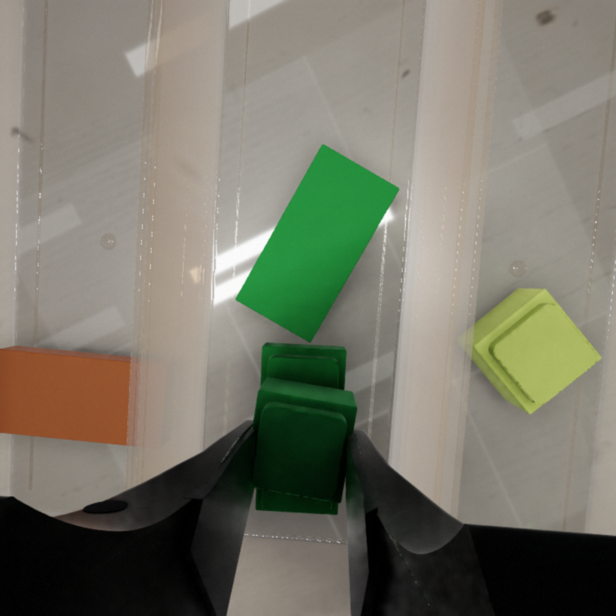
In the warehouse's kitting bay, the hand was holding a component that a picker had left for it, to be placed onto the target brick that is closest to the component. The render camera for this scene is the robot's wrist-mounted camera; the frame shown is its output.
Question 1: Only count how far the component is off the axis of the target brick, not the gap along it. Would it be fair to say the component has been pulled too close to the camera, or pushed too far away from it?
pulled
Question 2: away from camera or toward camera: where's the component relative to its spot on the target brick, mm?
toward camera, 4.2 mm
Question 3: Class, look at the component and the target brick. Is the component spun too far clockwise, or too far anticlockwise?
clockwise
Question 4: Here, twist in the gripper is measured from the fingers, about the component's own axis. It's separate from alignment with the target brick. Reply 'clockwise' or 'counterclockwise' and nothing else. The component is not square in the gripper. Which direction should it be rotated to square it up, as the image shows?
counterclockwise
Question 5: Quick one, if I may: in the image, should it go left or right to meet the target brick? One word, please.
left
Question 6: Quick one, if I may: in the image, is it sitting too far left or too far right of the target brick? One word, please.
right
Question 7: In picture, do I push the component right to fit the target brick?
No
